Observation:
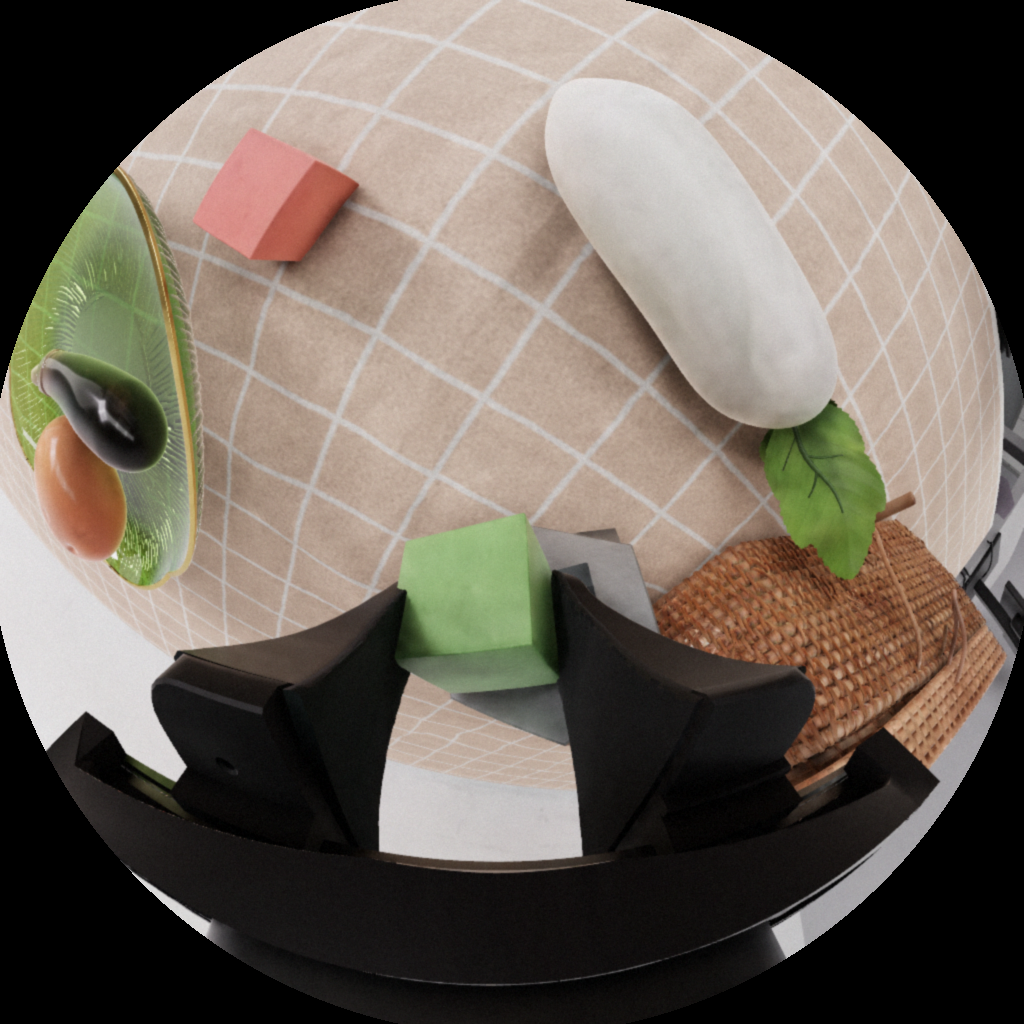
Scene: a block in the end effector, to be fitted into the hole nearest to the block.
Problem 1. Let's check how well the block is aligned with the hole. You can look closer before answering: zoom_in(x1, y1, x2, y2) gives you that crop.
zoom_in(420, 460, 690, 730)
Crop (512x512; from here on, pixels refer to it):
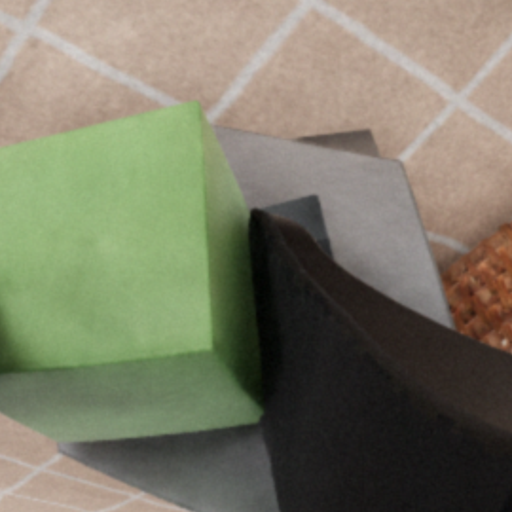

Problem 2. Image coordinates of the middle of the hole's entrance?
(236, 309)

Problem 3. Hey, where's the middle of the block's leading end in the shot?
(160, 335)

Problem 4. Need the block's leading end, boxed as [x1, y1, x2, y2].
[59, 225, 278, 444]

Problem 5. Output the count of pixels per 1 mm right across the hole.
5.7

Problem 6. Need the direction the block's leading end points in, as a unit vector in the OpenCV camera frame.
[0.31, 0.62, 0.72]

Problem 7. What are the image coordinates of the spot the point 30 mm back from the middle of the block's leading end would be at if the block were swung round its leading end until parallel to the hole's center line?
(86, 267)

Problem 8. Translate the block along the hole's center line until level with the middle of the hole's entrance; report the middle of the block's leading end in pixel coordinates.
(177, 349)

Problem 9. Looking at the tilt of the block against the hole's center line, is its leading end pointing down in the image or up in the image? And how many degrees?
Down, 4°

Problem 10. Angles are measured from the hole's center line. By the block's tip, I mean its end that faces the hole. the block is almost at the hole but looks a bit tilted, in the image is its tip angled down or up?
its tip is angled down.

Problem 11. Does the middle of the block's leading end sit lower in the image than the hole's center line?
Yes

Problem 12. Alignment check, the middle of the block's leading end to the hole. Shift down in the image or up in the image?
Up

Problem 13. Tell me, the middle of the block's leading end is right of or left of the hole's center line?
Left

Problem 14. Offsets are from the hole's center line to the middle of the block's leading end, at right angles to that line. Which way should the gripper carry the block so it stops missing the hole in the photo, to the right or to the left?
It should carry it to the right.

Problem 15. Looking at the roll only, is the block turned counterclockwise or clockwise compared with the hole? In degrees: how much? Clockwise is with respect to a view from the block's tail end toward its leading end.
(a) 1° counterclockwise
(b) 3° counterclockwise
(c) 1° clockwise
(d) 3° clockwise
d

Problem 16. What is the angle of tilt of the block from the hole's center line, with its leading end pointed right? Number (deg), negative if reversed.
+1
